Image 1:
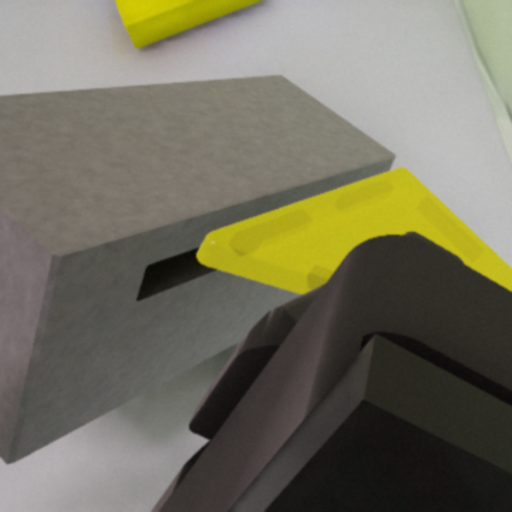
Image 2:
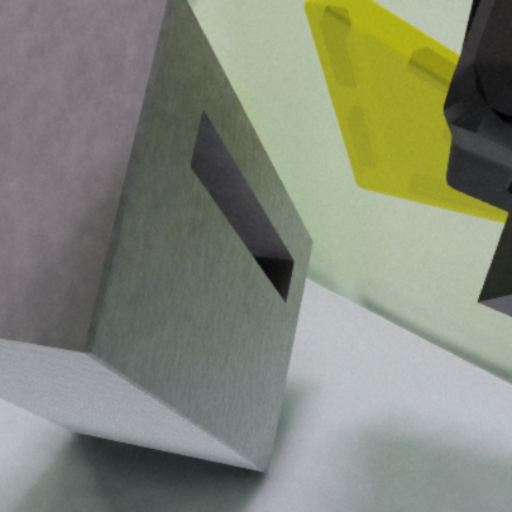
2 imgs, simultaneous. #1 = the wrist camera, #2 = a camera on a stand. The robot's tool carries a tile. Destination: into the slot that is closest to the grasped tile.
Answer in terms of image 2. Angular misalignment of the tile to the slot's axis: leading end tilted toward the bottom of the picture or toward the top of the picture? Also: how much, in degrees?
up, 9°

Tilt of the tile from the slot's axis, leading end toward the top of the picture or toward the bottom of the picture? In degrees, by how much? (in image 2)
up, 9°

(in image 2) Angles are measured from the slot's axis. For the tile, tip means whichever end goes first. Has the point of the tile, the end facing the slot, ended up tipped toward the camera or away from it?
Away from it

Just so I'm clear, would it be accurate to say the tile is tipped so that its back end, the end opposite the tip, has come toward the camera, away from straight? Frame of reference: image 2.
Yes

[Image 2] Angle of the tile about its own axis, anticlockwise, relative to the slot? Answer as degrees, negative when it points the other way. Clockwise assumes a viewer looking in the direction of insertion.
-1
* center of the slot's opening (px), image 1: (266, 237)
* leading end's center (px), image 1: (318, 201)
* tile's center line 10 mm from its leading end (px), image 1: (350, 233)
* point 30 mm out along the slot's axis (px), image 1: (360, 311)
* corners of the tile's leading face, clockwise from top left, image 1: (203, 232), (403, 164), (392, 180), (190, 255)
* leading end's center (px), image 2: (338, 97)
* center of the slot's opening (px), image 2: (251, 222)
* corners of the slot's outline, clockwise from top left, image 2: (202, 108), (294, 261), (286, 303), (189, 166)
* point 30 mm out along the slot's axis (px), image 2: (424, 239)
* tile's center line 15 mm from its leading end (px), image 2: (425, 115)
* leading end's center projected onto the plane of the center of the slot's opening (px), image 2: (264, 93)
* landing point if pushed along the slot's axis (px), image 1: (273, 167)

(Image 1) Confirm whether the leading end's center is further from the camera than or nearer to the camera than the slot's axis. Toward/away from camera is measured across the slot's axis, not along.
nearer
